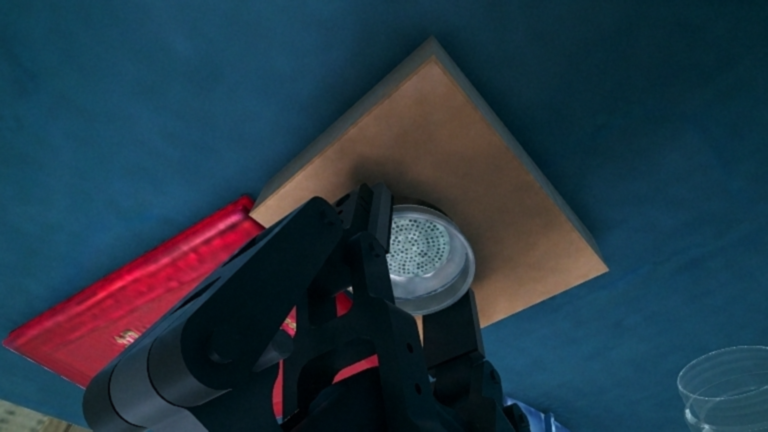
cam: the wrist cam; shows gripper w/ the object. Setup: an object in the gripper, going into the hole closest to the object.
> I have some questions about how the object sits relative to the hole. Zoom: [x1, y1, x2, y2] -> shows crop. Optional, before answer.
[290, 110, 530, 350]
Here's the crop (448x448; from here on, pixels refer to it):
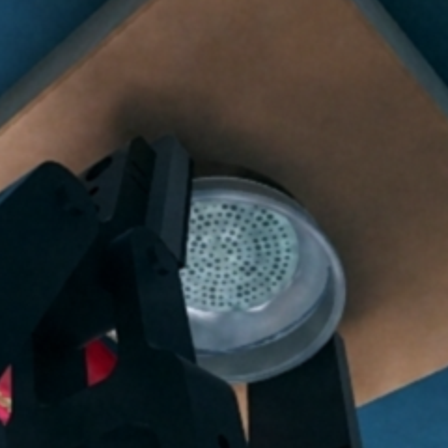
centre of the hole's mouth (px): [201, 254]
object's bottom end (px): [220, 252]
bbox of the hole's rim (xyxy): [87, 160, 318, 333]
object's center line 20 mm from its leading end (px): [218, 313]
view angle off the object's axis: 37 deg
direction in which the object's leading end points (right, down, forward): [0.07, -0.55, 0.83]
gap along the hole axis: 2.0 mm
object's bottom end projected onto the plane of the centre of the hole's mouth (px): [220, 246]
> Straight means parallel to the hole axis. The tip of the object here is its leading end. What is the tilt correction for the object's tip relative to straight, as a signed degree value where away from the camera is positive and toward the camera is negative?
-4°
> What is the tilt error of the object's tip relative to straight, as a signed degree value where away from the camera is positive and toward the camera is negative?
+4°
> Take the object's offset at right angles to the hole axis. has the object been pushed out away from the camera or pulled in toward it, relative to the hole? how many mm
pulled in toward the camera, 2.7 mm
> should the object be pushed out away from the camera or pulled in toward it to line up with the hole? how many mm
pushed out away from the camera, 2.7 mm
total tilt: 4 deg
